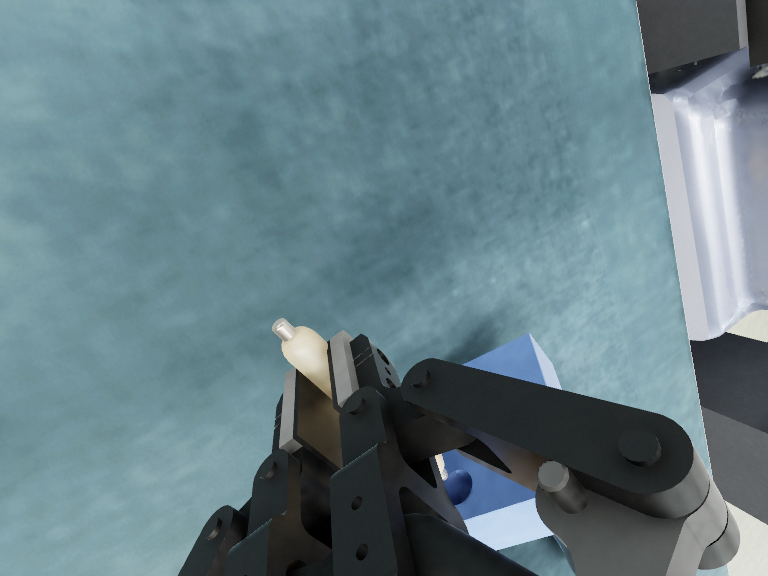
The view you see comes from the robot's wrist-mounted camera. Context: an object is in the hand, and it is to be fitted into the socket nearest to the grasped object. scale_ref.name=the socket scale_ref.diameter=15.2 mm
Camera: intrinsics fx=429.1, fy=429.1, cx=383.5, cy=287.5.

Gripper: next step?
It's lined up and straight, so push it straight in.
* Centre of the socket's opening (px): (456, 487)
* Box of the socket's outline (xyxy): [441, 469, 472, 505]
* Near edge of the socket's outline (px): (467, 497)
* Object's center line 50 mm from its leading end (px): (370, 409)
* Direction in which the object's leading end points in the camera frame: [0.60, 0.68, 0.43]
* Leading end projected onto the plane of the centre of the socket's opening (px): (457, 488)
